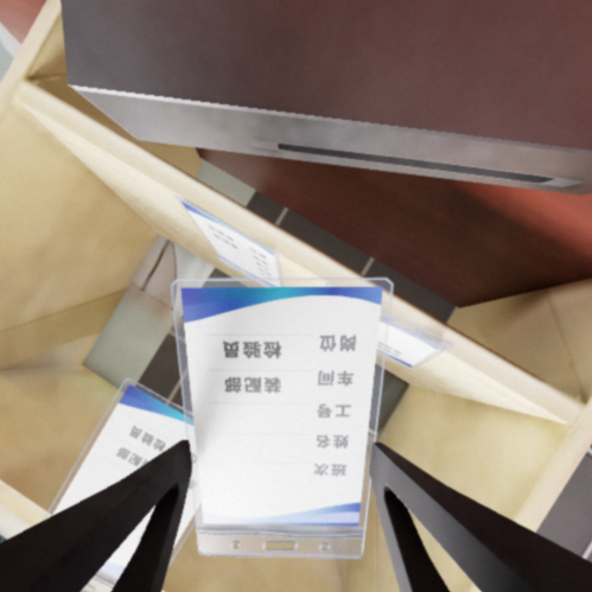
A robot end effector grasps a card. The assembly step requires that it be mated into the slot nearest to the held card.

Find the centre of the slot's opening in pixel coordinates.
[414, 163]
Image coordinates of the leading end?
[280, 277]
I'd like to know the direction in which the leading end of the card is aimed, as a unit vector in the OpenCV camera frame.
[-0.01, -0.96, -0.29]
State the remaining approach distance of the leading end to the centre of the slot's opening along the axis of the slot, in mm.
34.8 mm
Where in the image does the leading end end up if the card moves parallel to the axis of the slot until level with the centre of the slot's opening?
[296, 149]
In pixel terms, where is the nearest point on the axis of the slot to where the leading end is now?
[384, 290]
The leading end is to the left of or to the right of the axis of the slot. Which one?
Left
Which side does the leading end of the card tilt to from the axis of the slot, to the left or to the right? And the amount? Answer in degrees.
7 degrees left
